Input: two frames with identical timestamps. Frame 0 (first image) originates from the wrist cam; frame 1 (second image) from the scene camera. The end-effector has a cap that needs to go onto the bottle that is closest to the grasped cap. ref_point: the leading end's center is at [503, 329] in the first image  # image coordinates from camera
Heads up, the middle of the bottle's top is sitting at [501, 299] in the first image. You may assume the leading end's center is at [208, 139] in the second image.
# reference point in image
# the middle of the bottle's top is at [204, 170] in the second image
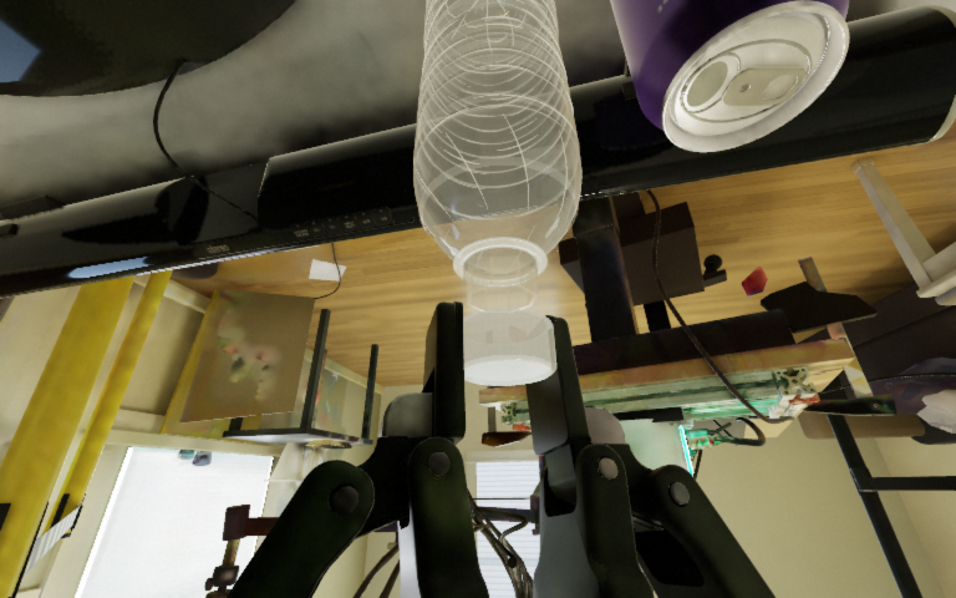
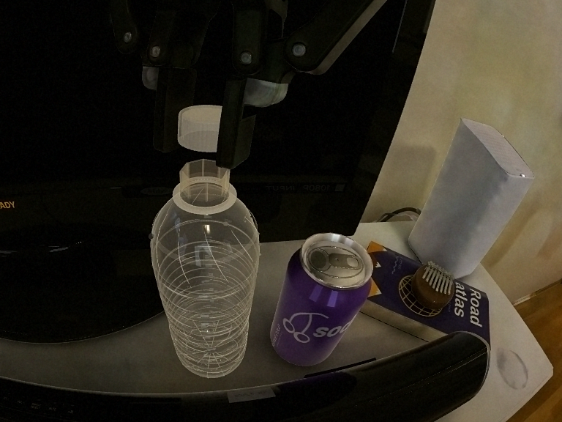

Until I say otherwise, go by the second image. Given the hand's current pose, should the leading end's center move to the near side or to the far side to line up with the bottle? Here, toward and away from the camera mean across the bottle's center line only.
Near side
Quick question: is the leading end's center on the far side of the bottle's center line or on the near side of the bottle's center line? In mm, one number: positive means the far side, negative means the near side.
+7
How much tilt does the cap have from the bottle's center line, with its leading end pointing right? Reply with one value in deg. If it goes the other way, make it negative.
-1
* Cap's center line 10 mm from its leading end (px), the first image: [504, 362]
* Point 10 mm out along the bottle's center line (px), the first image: [502, 328]
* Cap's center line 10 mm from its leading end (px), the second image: [209, 119]
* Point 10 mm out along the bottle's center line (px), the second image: [205, 151]
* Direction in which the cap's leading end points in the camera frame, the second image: [-0.16, 0.81, 0.56]
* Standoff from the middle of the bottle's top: 13 mm
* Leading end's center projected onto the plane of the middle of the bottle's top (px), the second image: [207, 163]
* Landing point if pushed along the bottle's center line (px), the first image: [501, 290]
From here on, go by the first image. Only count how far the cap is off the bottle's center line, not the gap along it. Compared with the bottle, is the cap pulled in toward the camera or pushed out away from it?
Pulled in
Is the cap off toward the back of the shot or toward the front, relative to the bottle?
Toward the front
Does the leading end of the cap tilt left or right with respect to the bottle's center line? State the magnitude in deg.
0°
